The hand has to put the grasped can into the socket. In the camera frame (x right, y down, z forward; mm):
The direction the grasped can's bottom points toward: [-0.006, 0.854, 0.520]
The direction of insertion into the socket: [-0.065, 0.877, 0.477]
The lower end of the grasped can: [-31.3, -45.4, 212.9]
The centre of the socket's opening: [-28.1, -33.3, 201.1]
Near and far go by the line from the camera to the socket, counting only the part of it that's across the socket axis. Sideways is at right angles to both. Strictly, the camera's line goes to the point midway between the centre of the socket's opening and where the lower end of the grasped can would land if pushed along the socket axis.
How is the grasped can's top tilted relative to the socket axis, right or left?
Left

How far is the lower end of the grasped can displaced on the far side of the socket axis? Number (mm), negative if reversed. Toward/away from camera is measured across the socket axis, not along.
16.5

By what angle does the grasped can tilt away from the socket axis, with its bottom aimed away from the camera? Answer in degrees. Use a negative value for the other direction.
2

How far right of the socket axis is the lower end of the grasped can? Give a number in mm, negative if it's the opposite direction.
-1.4
